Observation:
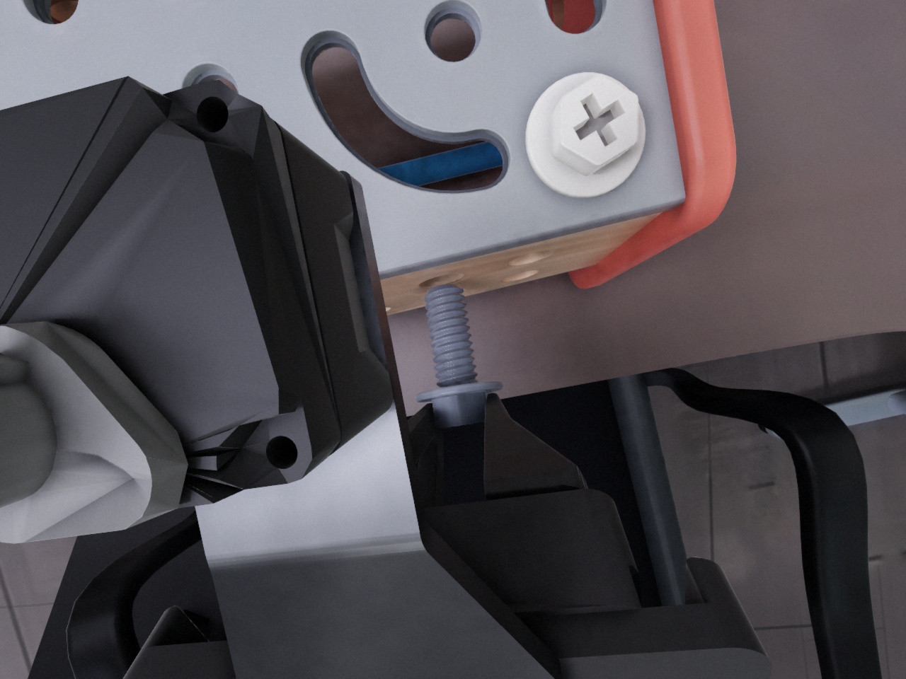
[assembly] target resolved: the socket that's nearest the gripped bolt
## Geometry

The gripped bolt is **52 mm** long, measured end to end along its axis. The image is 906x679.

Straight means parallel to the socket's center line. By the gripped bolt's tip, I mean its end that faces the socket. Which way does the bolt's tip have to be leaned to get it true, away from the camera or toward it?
Toward
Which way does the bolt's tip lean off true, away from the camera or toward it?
Away
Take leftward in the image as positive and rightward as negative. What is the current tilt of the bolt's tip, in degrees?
-5°
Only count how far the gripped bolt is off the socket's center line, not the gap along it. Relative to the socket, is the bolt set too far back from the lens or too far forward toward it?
Too far back from the lens, 3.9 mm.
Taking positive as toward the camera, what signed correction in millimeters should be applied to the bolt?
+3.9 mm
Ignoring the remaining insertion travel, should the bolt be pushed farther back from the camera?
No.
